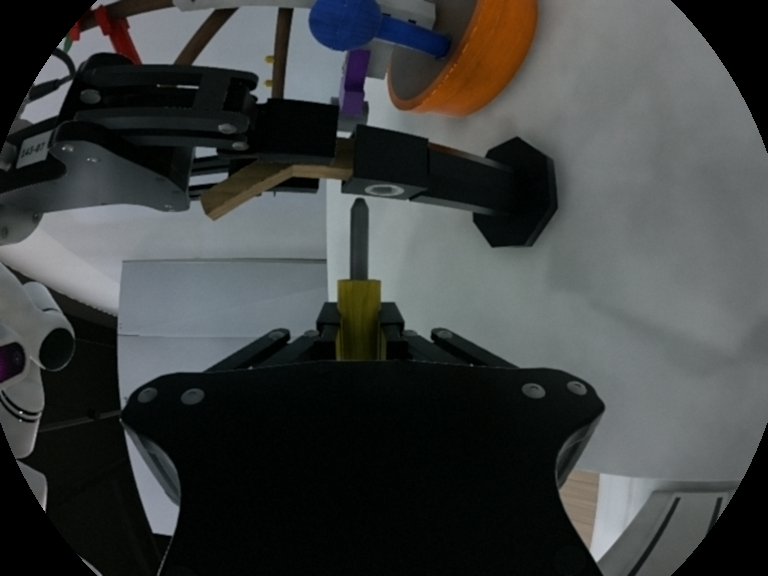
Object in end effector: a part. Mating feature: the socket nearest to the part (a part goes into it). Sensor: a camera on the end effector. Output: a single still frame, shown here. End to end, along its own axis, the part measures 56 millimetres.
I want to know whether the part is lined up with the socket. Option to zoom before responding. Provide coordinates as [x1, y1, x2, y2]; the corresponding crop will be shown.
[280, 130, 410, 260]
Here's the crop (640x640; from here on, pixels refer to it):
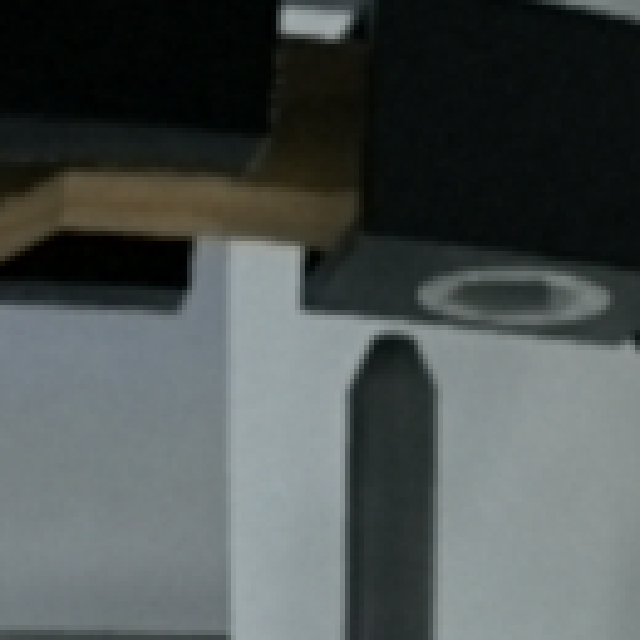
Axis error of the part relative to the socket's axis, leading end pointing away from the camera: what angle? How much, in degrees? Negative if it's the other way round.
-1.1
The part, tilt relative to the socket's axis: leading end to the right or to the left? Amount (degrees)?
Left, 1.0°
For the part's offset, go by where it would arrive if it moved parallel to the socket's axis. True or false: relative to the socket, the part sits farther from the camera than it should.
False
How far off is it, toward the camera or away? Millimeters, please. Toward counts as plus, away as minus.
+3.6 mm
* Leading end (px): [393, 335]
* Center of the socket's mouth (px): [513, 298]
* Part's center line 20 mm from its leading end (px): [389, 619]
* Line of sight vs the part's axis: 76.1°
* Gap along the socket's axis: 4.1 mm
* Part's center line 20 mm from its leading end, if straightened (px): [383, 618]
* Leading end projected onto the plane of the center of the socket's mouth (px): [395, 280]
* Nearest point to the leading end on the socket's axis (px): [512, 351]
